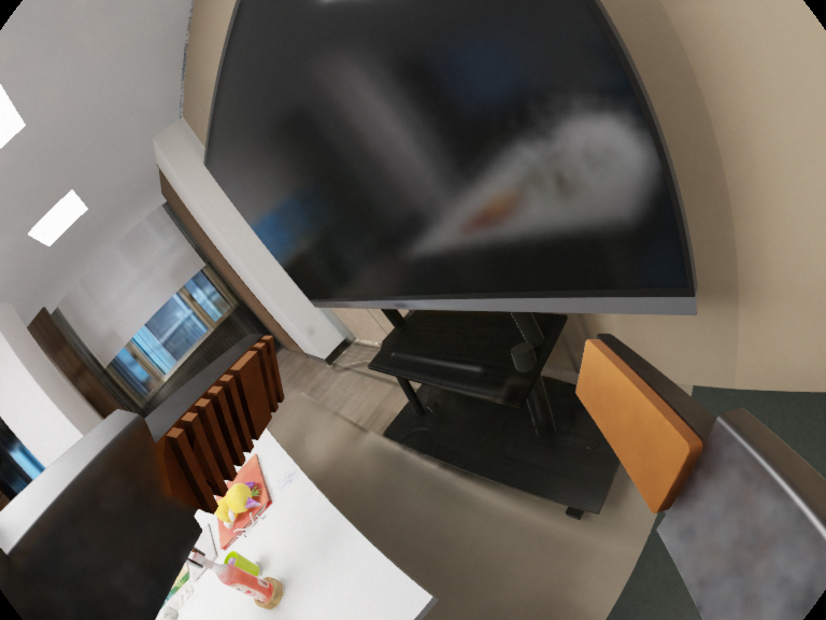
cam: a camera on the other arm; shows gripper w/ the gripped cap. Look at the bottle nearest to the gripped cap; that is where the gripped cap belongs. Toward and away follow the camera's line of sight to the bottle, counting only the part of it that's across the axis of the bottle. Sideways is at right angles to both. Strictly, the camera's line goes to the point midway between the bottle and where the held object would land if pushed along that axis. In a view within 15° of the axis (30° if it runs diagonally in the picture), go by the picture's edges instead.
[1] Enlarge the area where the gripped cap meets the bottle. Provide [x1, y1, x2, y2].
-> [140, 500, 250, 610]
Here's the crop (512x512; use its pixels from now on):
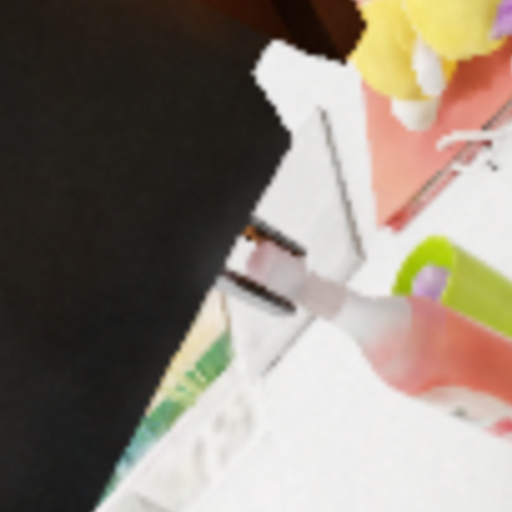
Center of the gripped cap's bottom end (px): (291, 283)
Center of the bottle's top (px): (307, 288)
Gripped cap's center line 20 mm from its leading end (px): (262, 265)
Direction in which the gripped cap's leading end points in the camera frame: [0.46, 0.79, 0.41]
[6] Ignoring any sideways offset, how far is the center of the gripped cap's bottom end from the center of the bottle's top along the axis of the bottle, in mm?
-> Can't tell exactly from this far: roughly 0 to 27 mm. A closer look would help.
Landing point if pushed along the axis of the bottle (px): (304, 290)
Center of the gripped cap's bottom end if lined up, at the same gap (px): (293, 280)
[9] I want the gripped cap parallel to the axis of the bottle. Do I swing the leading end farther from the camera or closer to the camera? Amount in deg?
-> Closer, 5.3°
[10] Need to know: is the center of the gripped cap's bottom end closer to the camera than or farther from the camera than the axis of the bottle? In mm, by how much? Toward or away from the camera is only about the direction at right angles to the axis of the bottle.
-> Hard to tell from this view: somewhere between 1.0 mm closer and 25.0 mm farther. A closer look or another angle would help.
